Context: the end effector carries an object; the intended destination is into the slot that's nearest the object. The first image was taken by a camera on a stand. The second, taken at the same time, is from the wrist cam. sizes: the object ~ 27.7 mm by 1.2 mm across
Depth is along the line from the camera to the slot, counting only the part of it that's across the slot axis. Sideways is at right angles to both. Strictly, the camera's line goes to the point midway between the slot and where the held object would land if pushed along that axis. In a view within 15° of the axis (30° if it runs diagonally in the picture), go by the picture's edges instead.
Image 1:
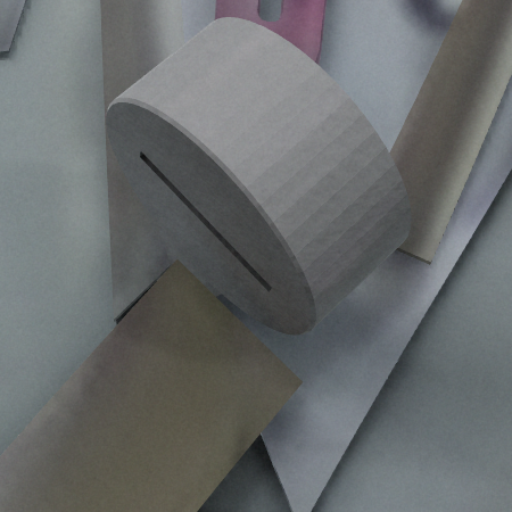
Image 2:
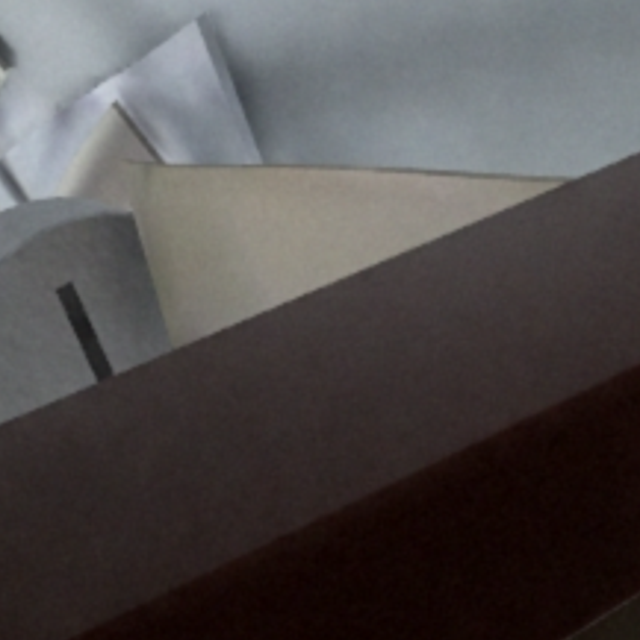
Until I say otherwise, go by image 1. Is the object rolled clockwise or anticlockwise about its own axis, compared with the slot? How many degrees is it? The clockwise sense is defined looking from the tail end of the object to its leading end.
9° clockwise
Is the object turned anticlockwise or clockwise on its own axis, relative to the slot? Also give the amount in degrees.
9° clockwise
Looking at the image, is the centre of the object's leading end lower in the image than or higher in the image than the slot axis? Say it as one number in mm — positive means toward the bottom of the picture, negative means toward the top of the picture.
15
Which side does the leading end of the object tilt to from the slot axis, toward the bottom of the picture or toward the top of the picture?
Up
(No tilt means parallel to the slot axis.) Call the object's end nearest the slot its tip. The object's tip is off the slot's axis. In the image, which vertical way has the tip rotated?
Up
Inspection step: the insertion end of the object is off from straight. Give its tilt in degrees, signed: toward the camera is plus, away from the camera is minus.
-6°
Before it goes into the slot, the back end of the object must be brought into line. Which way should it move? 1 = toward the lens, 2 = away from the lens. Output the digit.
2
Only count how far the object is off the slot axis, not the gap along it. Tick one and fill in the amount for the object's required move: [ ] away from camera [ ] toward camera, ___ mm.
Toward camera, 10 mm
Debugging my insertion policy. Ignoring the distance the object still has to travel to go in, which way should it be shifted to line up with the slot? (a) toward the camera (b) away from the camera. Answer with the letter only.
a
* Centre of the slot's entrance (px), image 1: (204, 220)
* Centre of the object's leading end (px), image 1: (240, 318)
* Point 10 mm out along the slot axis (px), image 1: (155, 263)
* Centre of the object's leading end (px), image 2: (148, 252)
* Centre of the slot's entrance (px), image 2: (104, 375)
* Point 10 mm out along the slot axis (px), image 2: (131, 390)
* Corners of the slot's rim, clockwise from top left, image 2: (55, 290), (71, 280), (152, 457), (136, 467)
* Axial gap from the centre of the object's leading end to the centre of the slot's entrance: 3 mm
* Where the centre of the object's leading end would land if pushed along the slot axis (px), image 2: (139, 250)
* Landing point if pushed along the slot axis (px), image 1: (254, 305)
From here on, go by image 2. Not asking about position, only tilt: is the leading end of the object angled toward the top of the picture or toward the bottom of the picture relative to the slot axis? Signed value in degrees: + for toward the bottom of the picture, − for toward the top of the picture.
1
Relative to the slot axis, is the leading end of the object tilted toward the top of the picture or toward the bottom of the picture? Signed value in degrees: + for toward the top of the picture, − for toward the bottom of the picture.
-1
